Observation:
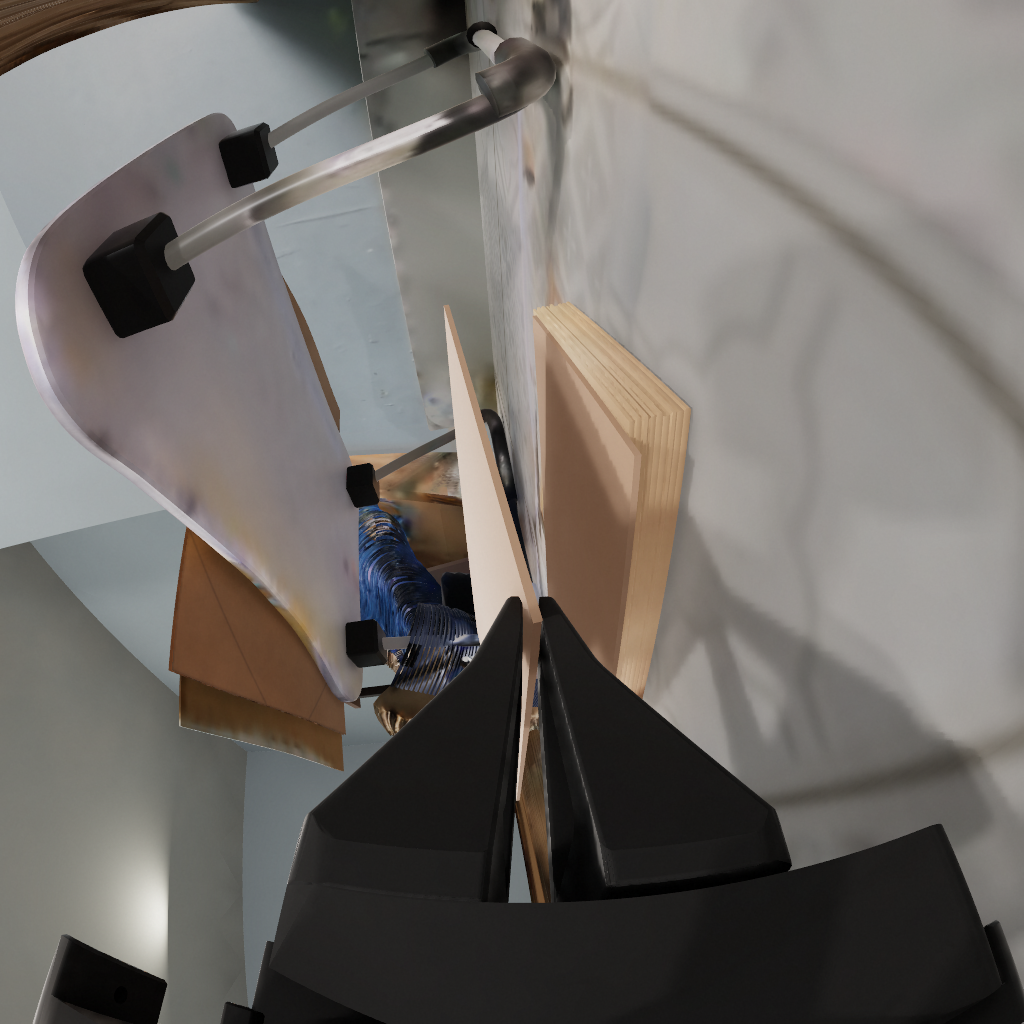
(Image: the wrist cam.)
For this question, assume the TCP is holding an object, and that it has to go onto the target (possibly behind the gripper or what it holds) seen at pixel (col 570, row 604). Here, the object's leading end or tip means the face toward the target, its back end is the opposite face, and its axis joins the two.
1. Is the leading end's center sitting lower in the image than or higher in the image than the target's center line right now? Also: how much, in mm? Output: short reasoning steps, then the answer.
Leading end at (492, 628), target at (570, 604)
Gap along the axis ≈ 42.0 mm
Pushed straight on, it lands at (577, 612)
Its miss has a component of 8.9 px down in the image
Scale that way ≈ 1.97 px/mm
Offset = 8.9 / 1.97 = 4.5 mm
Final answer: 4.5 mm lower
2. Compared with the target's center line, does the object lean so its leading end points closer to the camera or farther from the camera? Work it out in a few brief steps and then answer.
If it were straight, the object would be seen about 90° from end-on
It's seen about 86° from end-on
Its back end leans 90 - 86 = 4° closer to the camera, so its leading end points farther from the camera
Final answer: farther
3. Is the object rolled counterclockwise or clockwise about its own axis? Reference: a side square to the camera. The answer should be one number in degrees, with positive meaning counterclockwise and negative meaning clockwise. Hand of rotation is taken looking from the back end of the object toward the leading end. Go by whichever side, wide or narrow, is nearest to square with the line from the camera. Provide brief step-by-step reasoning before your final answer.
Across its leading end, its midline runs from (468, 521) to (524, 762)
Square to the camera, that would run from (466, 494) to (519, 761)
So it's rolled about 26° counterclockwise
Final answer: 26
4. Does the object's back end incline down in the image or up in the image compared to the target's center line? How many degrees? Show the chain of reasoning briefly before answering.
Leading end at (492, 628)
10 mm back along its center line: (471, 632)
If it were straight, that would be at (471, 631)
The difference has a component of 0.5 px down in the image
At about 2.07 px/mm, that's 0.5 / 2.07 = 0.2 mm
Its back end leans asin(0.2 / 10) = 1° that way, so its leading end points up in the image
Final answer: 1 degree down
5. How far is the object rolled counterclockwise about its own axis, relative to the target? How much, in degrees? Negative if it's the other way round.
-12
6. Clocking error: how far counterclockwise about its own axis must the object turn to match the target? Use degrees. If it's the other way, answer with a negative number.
12
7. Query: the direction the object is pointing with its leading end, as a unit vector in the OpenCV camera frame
[0.98, -0.17, 0.14]
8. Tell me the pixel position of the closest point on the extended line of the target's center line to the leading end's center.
(490, 619)
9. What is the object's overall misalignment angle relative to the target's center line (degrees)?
4
